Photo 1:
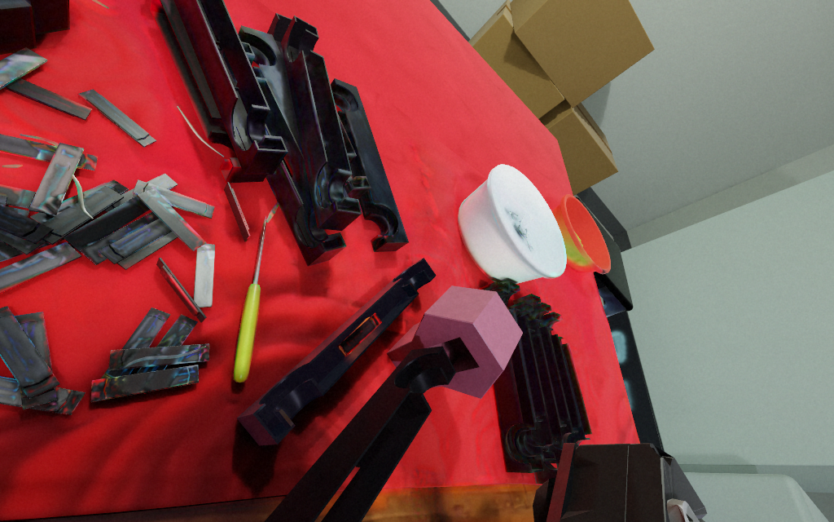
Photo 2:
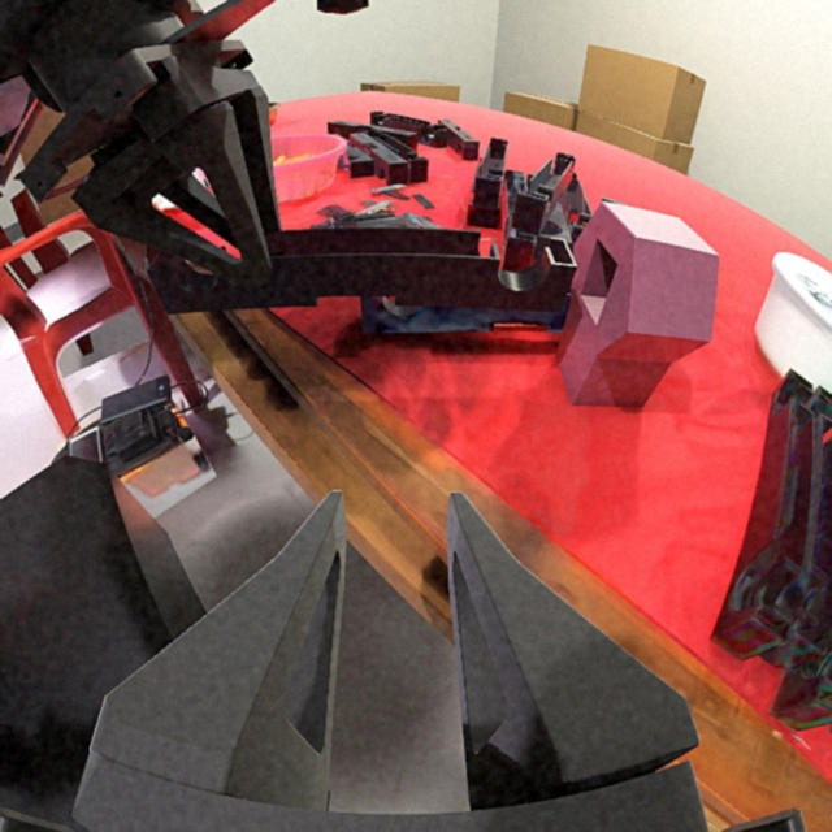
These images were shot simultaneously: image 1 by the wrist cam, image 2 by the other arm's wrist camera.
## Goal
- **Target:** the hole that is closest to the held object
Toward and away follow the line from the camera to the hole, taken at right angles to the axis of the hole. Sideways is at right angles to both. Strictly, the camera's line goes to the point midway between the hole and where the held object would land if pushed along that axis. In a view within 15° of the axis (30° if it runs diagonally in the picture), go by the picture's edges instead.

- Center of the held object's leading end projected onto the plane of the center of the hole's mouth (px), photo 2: [589, 279]
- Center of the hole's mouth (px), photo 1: [452, 356]
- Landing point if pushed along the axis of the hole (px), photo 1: [442, 348]
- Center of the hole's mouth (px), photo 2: [597, 281]
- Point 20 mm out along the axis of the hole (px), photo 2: [558, 276]
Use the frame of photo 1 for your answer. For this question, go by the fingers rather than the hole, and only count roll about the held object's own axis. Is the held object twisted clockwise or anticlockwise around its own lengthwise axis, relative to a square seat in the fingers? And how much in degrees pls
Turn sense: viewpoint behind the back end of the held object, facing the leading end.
Clockwise, 9 deg
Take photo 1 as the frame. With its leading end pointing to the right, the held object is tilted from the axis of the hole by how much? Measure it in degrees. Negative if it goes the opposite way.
-1
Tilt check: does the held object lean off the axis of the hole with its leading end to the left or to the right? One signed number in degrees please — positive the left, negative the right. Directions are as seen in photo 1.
+1
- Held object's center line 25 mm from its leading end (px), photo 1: [415, 385]
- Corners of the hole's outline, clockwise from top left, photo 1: [427, 347], [459, 337], [479, 367], [446, 374]
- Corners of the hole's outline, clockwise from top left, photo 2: [597, 237], [617, 264], [596, 325], [580, 295]
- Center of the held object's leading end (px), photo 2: [562, 276]
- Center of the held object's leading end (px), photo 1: [433, 360]
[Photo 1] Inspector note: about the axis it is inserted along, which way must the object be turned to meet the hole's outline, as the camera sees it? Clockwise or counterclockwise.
counterclockwise
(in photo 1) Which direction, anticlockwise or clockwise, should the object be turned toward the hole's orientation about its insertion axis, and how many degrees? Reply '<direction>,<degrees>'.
anticlockwise,9
